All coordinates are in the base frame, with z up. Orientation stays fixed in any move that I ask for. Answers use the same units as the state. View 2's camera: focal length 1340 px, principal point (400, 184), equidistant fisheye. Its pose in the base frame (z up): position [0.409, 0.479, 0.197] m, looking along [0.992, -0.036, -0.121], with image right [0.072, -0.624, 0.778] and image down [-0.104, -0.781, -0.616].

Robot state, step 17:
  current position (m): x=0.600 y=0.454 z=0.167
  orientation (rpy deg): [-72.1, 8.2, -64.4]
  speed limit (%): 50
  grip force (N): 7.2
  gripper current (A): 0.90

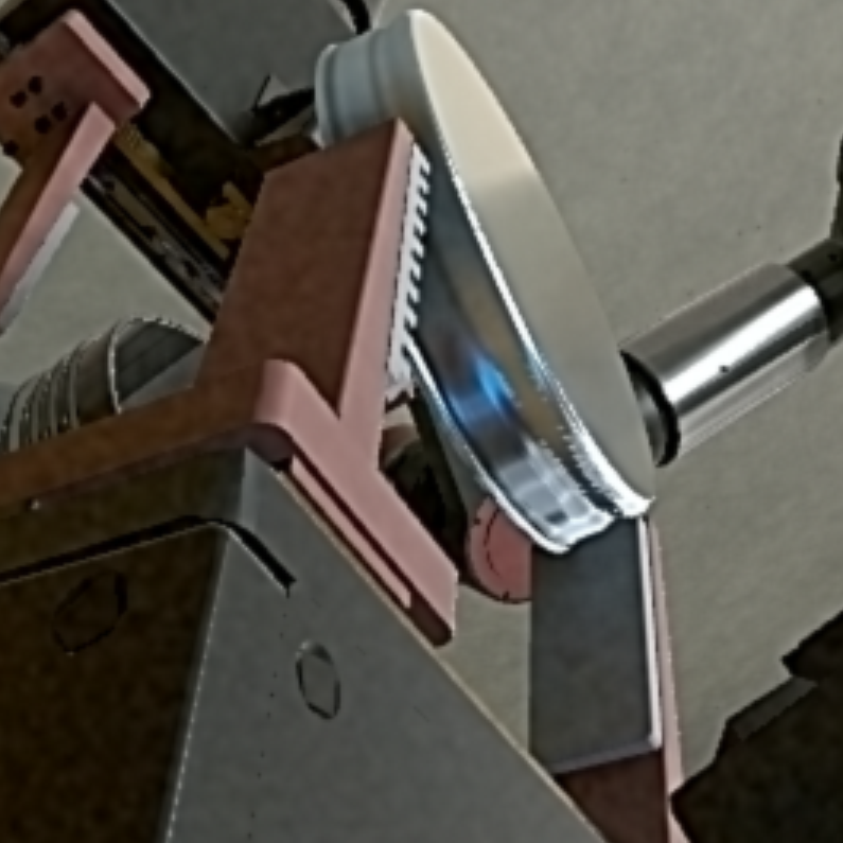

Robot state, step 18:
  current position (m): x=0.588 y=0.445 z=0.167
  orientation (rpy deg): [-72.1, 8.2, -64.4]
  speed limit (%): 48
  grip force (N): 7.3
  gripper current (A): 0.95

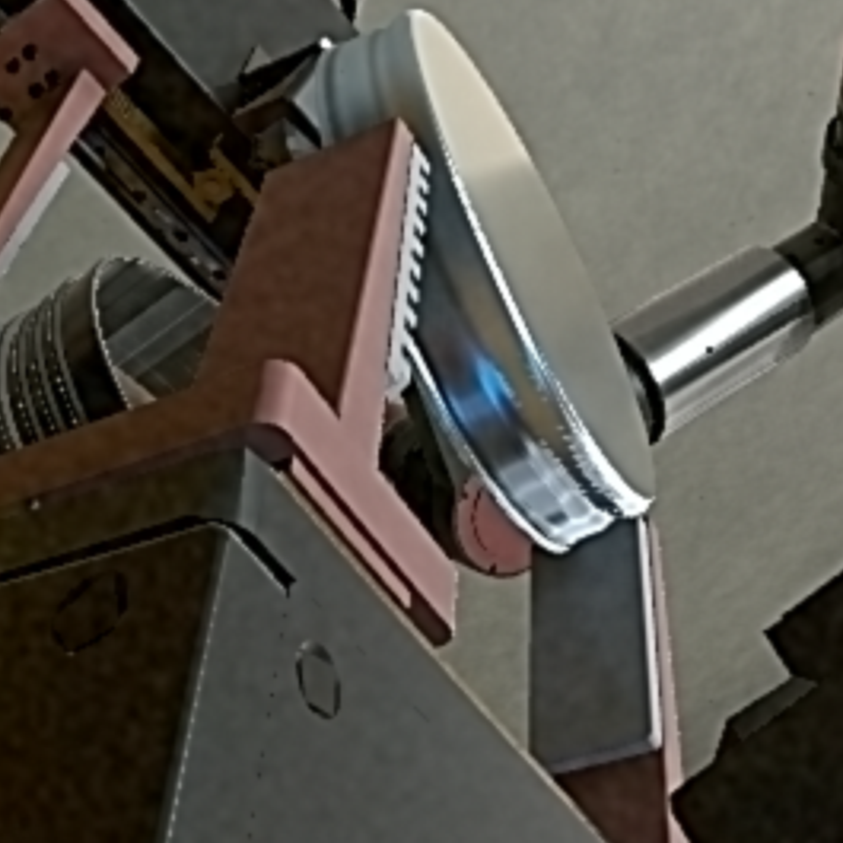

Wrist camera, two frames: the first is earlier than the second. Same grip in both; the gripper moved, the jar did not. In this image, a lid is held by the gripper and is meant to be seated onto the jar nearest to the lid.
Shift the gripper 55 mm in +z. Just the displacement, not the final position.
x=0.000 y=0.000 z=0.055

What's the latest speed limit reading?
48%

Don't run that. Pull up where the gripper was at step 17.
x=0.600 y=0.454 z=0.167
